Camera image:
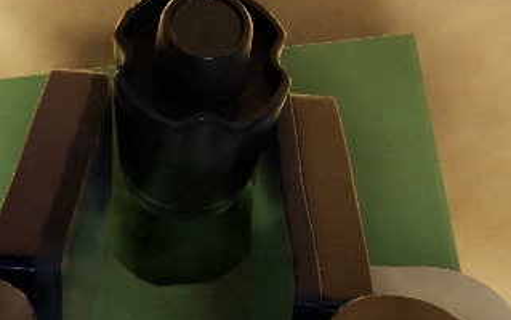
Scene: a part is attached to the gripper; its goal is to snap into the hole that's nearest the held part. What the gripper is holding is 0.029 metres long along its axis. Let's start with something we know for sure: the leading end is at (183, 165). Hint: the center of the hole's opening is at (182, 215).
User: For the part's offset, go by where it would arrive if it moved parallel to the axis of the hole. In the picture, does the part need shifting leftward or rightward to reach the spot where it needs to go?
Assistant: It needs shifting leftward.

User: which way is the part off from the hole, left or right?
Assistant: right

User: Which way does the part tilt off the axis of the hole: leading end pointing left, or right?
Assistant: left
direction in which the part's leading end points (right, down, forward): [-0.03, 0.52, 0.85]
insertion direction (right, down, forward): [0.19, 0.53, 0.82]
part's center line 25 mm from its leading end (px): (203, 44)

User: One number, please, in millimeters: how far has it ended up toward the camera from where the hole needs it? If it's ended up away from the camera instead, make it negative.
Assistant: +1 mm

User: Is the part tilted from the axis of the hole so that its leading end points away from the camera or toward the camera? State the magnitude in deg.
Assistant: away, 4°

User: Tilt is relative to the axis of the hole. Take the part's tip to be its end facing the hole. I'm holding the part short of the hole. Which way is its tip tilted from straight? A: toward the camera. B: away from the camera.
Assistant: B
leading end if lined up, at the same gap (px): (165, 165)
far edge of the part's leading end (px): (167, 111)
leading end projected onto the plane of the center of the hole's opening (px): (198, 215)
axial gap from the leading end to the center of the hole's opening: 0.014 m
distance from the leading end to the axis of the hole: 0.002 m
